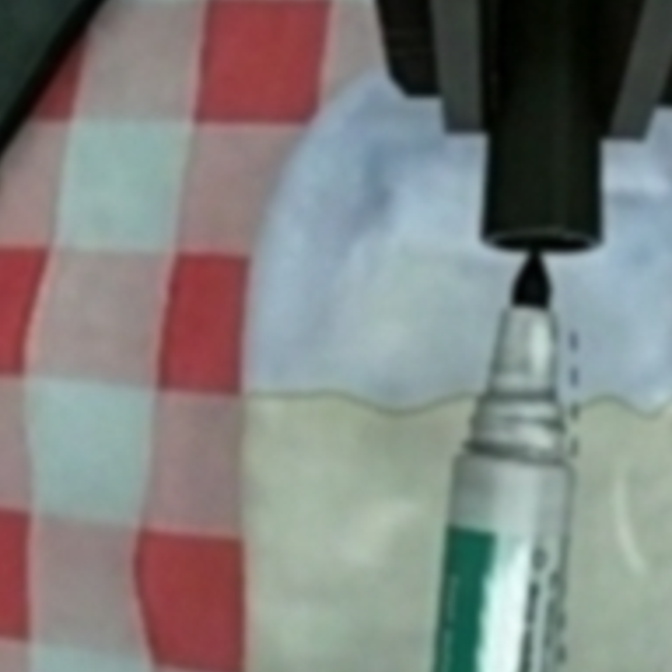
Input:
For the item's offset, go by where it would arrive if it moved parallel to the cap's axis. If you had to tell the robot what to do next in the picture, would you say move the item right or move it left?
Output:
I'd say move it right.
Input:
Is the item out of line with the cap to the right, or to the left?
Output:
left
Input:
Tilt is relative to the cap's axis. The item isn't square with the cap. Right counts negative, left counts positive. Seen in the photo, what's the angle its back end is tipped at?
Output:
4°
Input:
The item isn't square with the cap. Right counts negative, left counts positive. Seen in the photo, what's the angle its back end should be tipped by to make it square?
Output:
-4°
